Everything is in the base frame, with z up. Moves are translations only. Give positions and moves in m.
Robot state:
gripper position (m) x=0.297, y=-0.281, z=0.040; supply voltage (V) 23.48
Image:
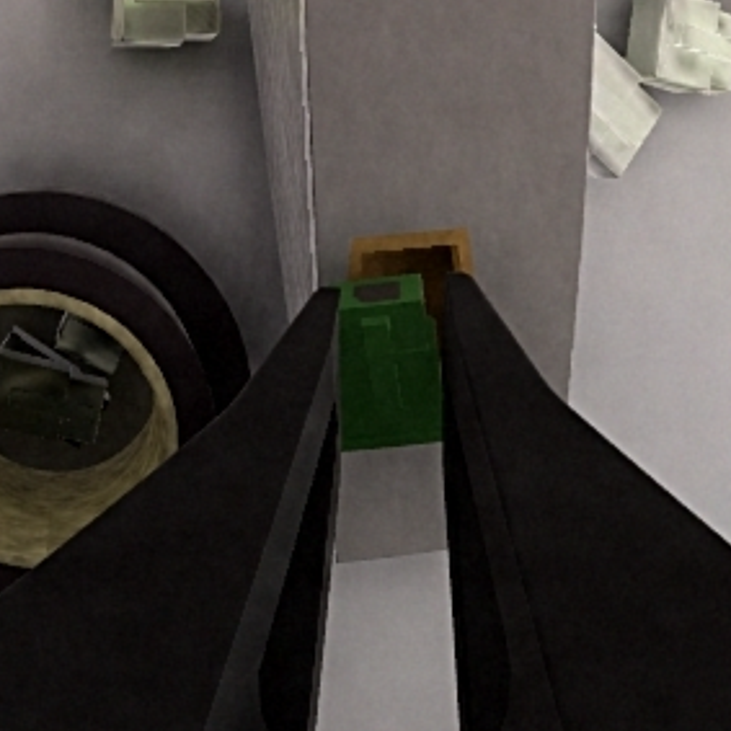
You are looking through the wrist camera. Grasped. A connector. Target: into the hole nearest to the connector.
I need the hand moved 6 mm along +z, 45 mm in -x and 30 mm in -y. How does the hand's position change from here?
x=-0.045, y=-0.030, z=0.006
